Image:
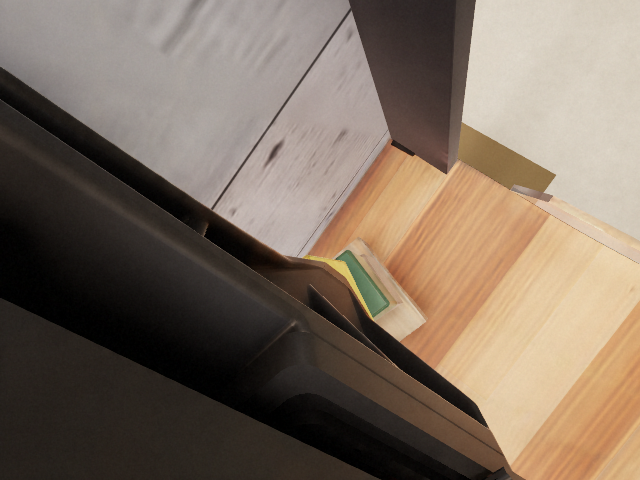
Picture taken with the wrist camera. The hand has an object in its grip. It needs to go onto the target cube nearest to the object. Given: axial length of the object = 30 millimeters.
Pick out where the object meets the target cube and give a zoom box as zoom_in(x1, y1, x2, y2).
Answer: zoom_in(250, 210, 440, 400)
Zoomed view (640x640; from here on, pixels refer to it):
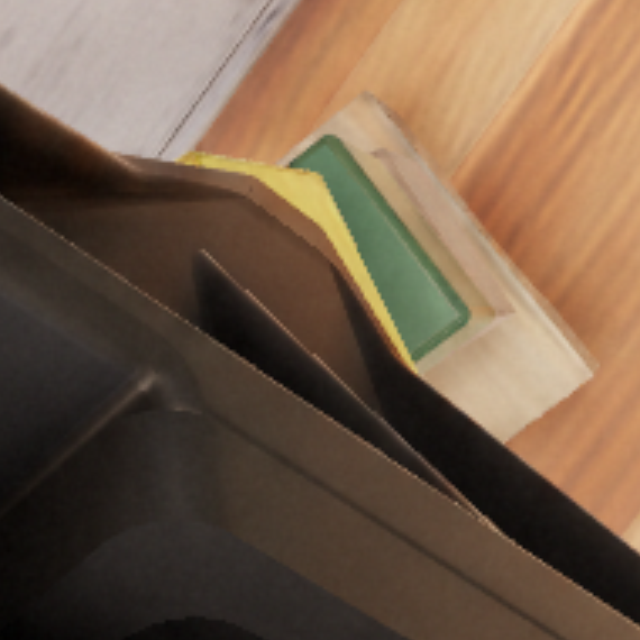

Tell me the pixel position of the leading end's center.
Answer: (275, 335)

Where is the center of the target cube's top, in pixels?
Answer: (310, 289)

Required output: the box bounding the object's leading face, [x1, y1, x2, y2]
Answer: [137, 168, 432, 502]

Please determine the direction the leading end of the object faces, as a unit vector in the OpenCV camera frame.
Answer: [0.48, 0.12, 0.87]

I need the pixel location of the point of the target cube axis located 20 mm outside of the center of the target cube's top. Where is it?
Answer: (266, 288)

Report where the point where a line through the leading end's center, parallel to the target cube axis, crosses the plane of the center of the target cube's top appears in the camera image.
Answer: (296, 333)

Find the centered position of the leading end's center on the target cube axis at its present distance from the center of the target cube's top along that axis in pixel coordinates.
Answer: (290, 288)

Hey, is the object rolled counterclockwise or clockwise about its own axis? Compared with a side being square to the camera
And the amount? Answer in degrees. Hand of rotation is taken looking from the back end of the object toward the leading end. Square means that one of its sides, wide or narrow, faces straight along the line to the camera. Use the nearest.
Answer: Counterclockwise, 22.4 deg

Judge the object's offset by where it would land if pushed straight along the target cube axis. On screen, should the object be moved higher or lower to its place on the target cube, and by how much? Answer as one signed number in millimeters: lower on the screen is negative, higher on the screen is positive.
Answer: +5.5 mm

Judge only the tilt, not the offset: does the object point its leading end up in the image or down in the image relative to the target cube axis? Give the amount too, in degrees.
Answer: Up, 0.7 deg

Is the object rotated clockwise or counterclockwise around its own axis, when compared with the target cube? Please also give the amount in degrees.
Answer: Clockwise, 9.2 deg

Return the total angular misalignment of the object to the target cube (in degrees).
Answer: 11.2 deg
